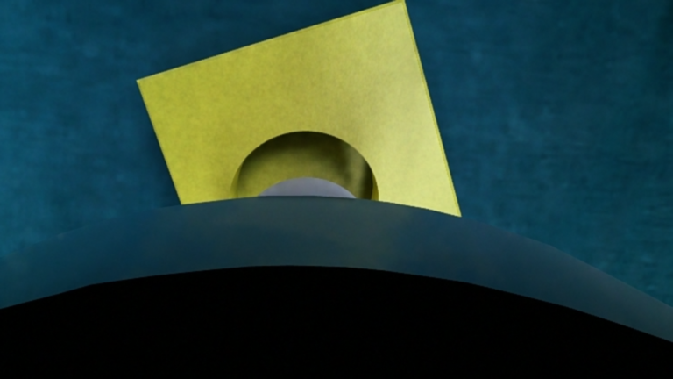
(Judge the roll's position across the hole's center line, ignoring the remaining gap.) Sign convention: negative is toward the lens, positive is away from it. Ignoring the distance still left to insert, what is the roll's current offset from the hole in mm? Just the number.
13

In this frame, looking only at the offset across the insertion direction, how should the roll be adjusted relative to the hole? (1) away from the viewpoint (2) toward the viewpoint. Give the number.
2

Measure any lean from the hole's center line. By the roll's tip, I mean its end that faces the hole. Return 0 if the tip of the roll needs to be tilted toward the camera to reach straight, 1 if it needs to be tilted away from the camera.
0

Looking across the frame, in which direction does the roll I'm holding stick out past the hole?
To the right.

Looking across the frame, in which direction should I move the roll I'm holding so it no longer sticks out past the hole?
To the left.
